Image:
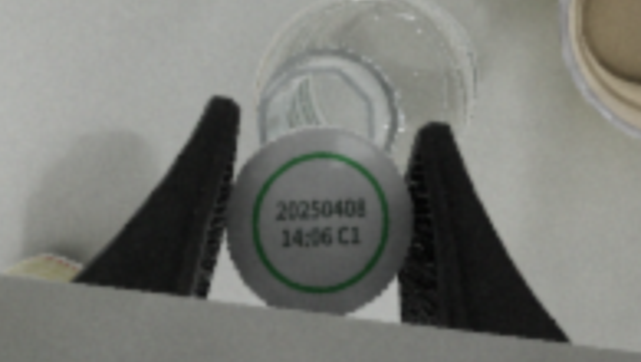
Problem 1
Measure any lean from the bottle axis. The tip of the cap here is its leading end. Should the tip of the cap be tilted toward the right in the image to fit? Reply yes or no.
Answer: yes

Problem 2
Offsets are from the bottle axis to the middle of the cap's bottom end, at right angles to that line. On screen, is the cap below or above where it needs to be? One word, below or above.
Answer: below

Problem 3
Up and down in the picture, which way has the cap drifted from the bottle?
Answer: Down

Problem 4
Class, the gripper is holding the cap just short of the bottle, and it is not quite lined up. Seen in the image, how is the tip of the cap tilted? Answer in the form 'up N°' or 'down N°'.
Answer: down 7°

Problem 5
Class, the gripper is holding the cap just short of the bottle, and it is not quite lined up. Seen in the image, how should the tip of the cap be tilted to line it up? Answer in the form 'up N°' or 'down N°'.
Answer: up 7°

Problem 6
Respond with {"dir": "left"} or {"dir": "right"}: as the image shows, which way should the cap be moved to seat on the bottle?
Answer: {"dir": "left"}

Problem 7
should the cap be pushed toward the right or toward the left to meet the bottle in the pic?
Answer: toward the left
